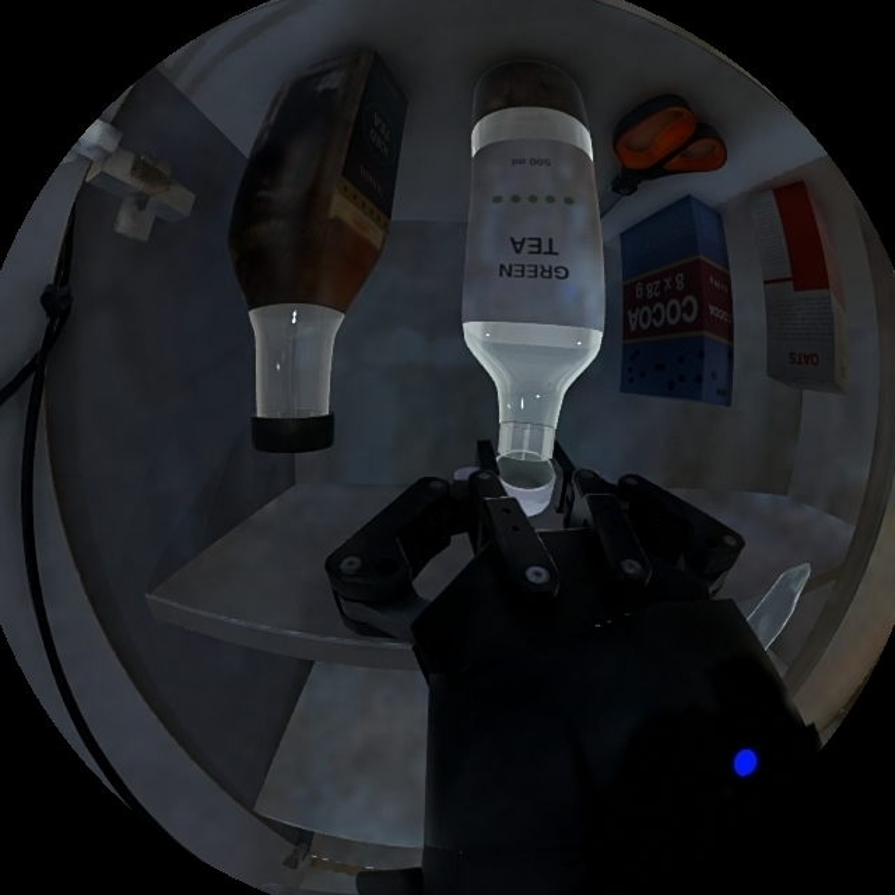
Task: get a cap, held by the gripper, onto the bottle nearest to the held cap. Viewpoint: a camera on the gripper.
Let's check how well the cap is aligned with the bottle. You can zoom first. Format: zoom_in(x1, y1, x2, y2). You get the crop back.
zoom_in(440, 410, 580, 550)
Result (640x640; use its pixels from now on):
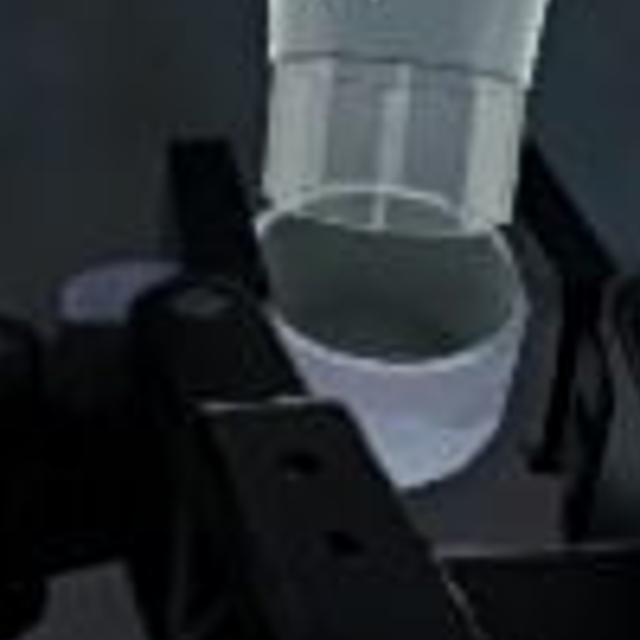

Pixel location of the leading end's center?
(384, 271)

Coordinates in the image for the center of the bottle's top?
(386, 207)

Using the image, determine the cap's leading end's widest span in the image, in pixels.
298

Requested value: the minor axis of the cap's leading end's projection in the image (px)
187

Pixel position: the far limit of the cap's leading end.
(396, 185)

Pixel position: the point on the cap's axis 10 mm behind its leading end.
(371, 345)

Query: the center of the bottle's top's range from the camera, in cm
15.3 cm

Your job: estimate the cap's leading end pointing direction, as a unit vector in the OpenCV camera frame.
[-0.01, -0.81, -0.58]

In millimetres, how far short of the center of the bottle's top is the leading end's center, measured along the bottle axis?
6.5 mm

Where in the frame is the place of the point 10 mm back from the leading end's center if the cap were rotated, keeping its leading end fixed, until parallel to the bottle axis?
(372, 366)

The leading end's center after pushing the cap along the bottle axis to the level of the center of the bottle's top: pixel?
(391, 208)

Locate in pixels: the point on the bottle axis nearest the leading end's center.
(379, 270)

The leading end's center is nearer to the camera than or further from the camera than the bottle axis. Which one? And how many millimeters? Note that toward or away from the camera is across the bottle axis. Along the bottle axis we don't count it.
Can't tell exactly from this view: somewhere between 13.0 mm nearer and 2.0 mm further. A closer look or another angle would help.

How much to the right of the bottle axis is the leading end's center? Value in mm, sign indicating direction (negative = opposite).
0.5

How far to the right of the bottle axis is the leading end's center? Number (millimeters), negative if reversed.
0.5

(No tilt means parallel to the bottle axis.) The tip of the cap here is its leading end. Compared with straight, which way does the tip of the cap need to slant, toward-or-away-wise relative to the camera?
Away from the camera
